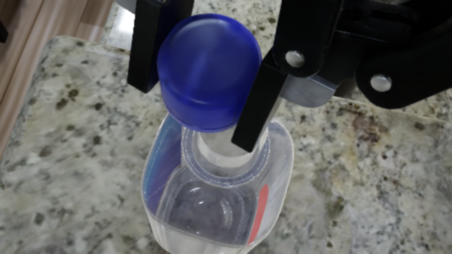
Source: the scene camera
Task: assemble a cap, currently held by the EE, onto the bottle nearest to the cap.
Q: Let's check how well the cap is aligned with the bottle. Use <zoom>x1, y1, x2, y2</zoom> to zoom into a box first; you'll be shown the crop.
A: <zoom>90, 0, 300, 210</zoom>
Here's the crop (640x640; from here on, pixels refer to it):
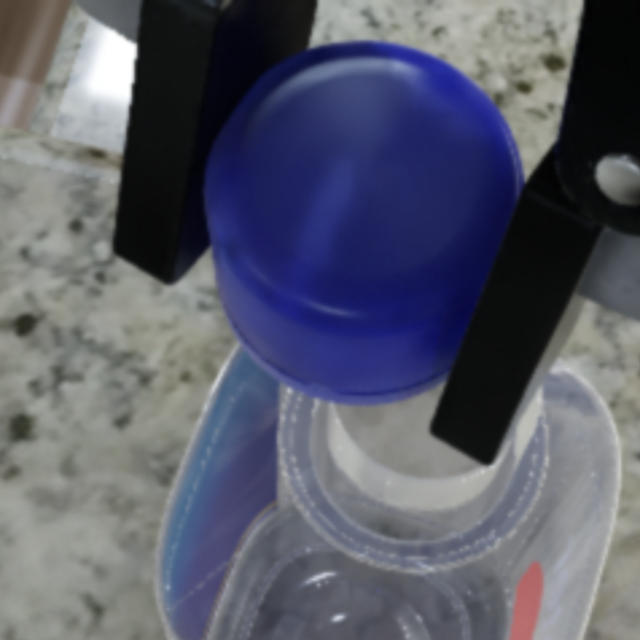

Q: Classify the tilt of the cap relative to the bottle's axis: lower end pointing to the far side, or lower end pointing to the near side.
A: Far side

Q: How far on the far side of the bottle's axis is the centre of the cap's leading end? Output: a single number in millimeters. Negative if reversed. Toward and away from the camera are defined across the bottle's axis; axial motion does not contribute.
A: 7.6

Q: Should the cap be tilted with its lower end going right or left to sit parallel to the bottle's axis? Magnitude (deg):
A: Left, 2°

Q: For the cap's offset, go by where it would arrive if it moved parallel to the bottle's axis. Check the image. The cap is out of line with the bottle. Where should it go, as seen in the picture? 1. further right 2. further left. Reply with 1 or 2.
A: 1

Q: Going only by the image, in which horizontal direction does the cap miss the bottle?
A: Leftward

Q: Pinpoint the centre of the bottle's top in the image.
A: (429, 384)

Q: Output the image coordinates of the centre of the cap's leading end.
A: (361, 268)

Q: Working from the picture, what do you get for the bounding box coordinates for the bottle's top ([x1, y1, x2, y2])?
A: [316, 281, 542, 494]

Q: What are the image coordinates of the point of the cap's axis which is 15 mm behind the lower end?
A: (364, 210)

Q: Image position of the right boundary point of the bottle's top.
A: (542, 407)

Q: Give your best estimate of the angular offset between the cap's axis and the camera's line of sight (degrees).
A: 22°

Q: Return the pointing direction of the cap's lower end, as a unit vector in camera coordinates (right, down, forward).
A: [-0.05, 0.30, 0.95]

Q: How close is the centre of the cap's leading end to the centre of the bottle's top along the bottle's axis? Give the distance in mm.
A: 10.0 mm

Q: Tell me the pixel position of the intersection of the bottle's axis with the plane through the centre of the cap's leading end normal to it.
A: (438, 351)

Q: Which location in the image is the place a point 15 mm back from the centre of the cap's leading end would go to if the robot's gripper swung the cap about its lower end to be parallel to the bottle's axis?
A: (370, 203)

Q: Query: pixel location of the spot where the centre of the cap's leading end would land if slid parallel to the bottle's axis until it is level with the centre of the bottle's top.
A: (356, 305)
